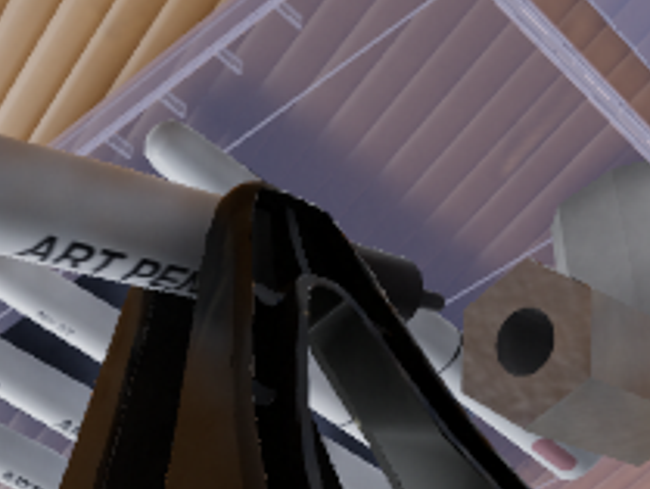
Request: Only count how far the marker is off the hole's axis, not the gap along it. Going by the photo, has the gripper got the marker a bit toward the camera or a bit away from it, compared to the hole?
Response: A bit toward the camera, 4.2 mm.
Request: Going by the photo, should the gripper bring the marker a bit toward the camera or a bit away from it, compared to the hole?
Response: A bit away from the camera, 4.2 mm.
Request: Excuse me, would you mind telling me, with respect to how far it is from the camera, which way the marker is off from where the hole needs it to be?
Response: Too near the camera
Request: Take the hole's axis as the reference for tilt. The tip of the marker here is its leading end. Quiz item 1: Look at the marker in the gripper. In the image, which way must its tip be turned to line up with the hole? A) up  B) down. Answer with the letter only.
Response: B
